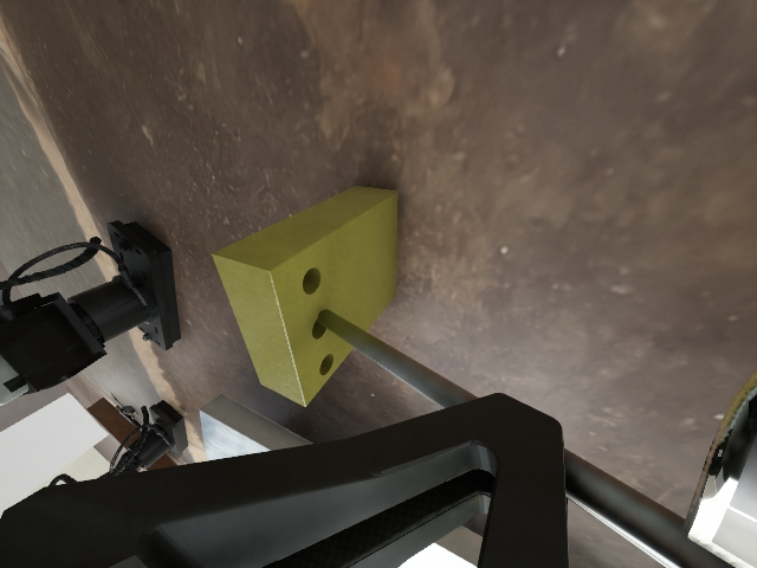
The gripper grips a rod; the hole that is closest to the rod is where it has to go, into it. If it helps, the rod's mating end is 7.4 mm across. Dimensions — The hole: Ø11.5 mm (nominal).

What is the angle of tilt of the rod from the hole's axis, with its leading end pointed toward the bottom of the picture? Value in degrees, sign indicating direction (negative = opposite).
-7.6
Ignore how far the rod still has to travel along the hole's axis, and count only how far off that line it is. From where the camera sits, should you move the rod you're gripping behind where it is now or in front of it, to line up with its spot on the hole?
Behind
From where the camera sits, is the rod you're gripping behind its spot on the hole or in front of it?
In front
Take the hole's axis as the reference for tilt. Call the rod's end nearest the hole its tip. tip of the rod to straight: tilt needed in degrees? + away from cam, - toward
-27.0°
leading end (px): (324,316)
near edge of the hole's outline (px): (313,325)
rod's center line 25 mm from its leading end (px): (352,334)
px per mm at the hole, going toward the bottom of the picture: 2.2
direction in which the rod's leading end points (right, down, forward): [-0.59, -0.20, 0.78]
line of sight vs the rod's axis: 31.7°
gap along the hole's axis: 1.5 mm
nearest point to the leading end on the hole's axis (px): (322,328)
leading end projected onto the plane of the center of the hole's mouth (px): (321,315)
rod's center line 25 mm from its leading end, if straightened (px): (372,333)
